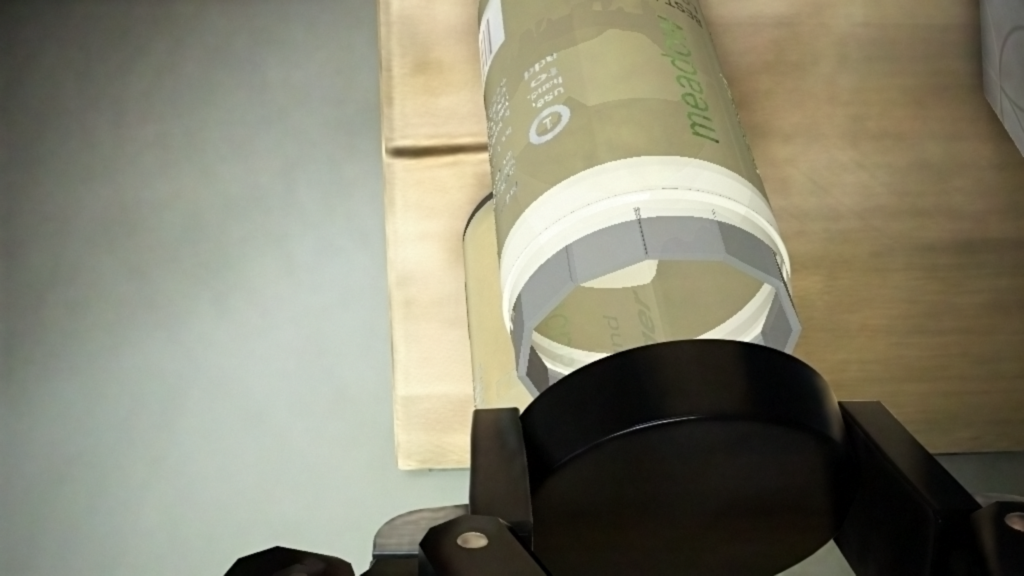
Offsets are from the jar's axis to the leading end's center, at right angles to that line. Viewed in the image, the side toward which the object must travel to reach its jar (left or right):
Right

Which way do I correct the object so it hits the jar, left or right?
right

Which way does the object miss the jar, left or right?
left

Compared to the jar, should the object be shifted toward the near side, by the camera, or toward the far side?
Toward the near side, 6.3 mm.

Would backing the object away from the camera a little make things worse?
Yes
